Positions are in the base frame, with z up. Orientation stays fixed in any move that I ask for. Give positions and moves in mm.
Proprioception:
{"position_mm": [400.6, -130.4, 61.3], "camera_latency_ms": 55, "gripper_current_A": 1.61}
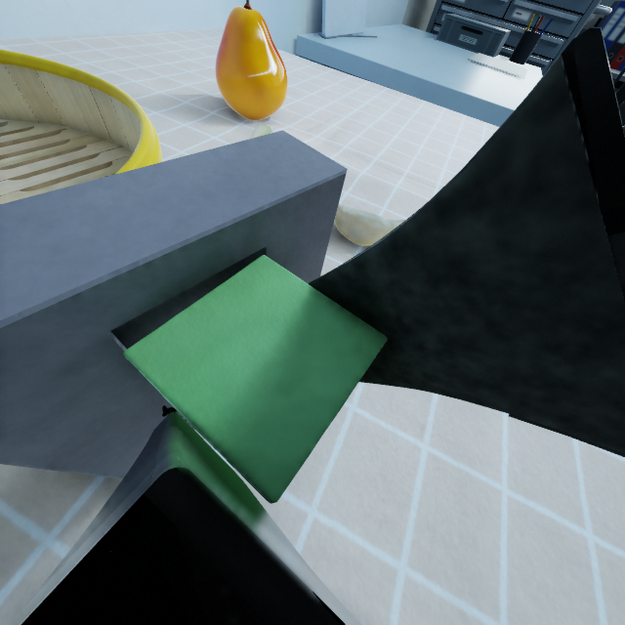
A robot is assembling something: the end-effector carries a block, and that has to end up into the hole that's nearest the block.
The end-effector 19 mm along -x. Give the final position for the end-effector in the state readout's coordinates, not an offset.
[381.6, -130.4, 61.3]
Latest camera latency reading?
55 ms
